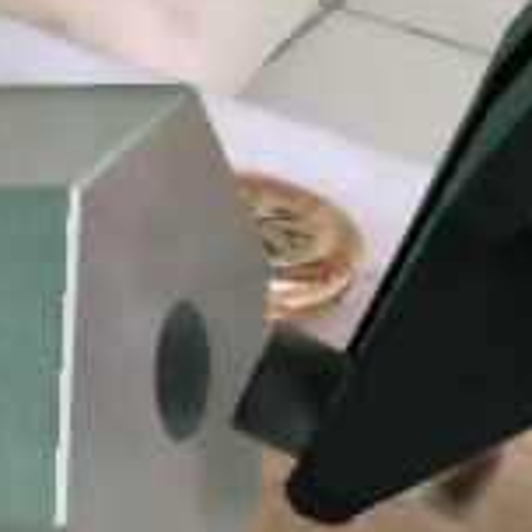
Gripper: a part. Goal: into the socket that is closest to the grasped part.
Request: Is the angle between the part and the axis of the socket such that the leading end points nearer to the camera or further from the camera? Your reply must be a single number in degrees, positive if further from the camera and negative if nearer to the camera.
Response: -21

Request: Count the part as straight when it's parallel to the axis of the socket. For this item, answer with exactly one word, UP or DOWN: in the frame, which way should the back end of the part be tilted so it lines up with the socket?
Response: UP
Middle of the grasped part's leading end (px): (252, 373)
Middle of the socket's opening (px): (183, 371)
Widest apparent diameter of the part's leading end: 119 px
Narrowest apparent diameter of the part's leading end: 3 px
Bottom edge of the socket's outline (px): (181, 442)
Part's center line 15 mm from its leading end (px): (420, 453)
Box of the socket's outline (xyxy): [154, 300, 210, 441]
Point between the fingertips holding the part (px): (307, 491)
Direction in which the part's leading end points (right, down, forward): [-0.90, -0.43, -0.12]
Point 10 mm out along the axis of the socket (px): (301, 376)
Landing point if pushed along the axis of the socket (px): (184, 370)
